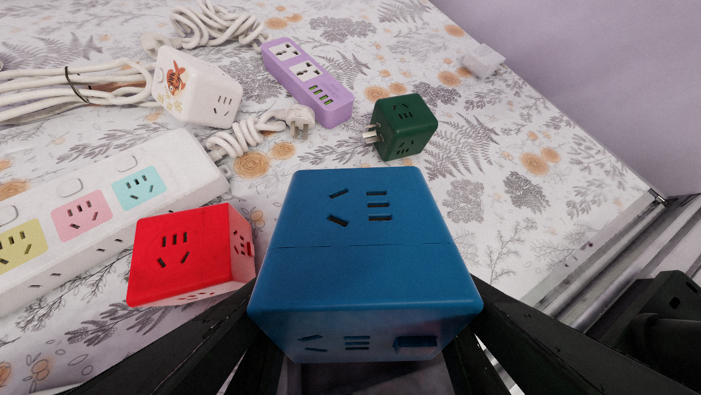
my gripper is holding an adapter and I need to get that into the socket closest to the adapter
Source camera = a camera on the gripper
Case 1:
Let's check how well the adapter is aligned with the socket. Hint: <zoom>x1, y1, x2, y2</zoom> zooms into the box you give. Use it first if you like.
<zoom>240, 95, 540, 395</zoom>
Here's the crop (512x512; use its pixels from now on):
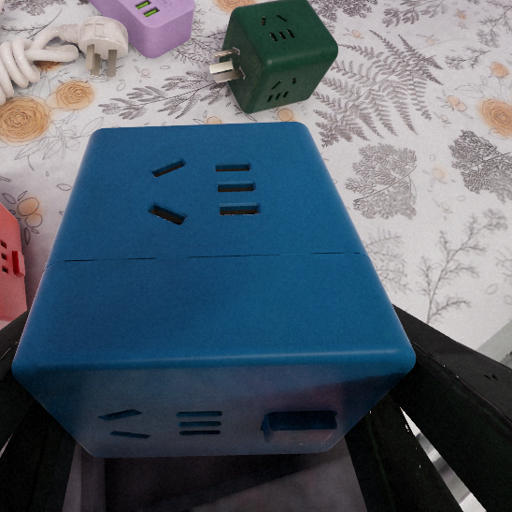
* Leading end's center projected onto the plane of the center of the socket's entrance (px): [204, 355]
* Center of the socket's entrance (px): [194, 359]
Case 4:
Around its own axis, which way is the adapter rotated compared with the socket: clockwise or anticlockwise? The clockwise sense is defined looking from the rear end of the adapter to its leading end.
Clockwise
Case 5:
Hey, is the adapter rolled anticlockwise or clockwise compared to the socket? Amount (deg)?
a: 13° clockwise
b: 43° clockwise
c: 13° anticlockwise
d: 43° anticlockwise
a
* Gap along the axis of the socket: 0.010 m
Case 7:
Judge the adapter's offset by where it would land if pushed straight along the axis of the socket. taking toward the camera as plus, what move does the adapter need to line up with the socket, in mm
+1 mm
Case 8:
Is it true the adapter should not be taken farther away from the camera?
Yes
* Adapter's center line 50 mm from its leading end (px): [203, 235]
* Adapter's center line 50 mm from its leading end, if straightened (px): [202, 209]
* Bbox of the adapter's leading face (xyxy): [97, 256, 323, 459]
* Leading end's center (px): [204, 337]
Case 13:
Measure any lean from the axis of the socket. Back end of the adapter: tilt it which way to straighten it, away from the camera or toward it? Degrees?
Away from the camera, 9°
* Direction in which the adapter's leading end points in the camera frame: [0.03, 0.75, 0.66]
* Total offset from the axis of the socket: 0.004 m
